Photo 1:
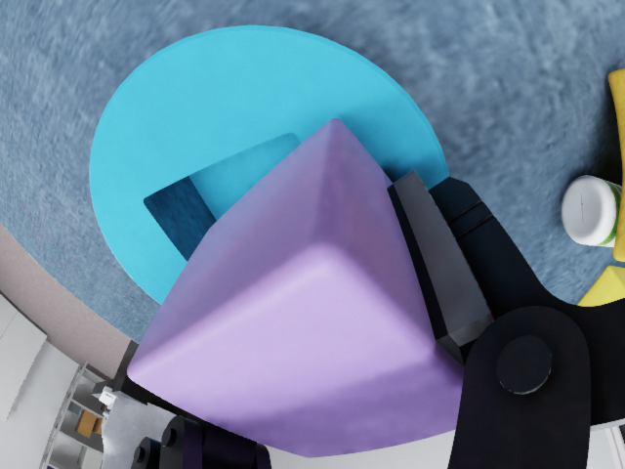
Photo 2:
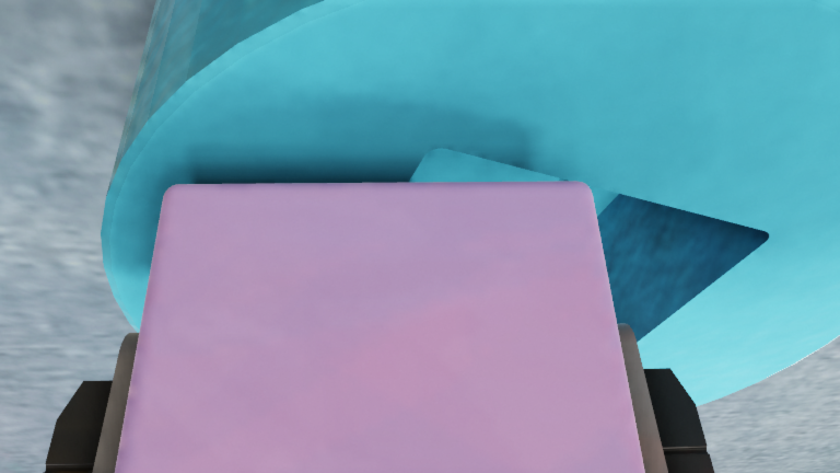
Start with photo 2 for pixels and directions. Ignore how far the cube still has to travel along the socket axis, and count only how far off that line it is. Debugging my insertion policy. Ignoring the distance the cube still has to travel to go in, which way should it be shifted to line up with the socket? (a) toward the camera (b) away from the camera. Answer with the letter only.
b
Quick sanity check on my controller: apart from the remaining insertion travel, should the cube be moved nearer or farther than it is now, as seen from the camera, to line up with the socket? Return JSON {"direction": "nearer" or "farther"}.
{"direction": "farther"}
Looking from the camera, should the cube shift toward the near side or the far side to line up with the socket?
Far side
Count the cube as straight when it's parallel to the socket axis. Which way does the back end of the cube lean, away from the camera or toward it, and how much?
Away from the camera, 4 degrees.
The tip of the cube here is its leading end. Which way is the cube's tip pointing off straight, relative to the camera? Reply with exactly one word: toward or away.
toward
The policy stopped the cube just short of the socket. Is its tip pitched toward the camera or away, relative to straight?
Its tip is pitched toward the camera.
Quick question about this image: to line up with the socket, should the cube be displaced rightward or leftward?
It should be displaced rightward.
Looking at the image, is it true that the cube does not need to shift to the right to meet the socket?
No
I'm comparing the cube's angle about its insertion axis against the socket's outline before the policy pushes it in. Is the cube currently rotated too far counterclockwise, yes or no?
Yes.
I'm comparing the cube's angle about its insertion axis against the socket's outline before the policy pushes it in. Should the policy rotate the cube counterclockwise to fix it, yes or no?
No.
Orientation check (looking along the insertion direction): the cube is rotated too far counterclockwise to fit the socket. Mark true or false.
True
